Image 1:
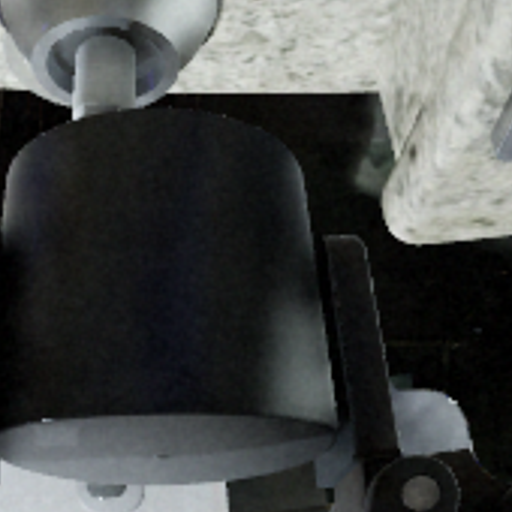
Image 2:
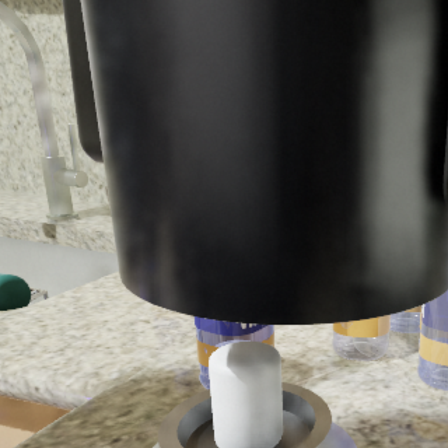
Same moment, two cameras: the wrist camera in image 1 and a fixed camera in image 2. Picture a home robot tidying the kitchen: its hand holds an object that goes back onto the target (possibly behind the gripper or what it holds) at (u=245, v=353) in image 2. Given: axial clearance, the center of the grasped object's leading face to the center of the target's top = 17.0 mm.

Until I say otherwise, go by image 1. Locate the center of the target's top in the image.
(103, 123)

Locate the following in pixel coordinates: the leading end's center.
(155, 194)

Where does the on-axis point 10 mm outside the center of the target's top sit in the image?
(102, 167)

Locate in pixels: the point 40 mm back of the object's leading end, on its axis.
(161, 415)

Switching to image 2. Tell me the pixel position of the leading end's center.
(299, 263)

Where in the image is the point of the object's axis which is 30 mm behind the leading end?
(297, 62)

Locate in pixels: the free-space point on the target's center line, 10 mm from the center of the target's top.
(242, 299)

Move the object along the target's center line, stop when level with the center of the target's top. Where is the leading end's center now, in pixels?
(301, 355)

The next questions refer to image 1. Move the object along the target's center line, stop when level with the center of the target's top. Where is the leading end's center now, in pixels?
(153, 116)

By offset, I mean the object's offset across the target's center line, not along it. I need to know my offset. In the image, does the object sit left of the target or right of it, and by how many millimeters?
Right of it, 9 mm

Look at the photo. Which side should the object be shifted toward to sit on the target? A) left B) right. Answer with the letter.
A
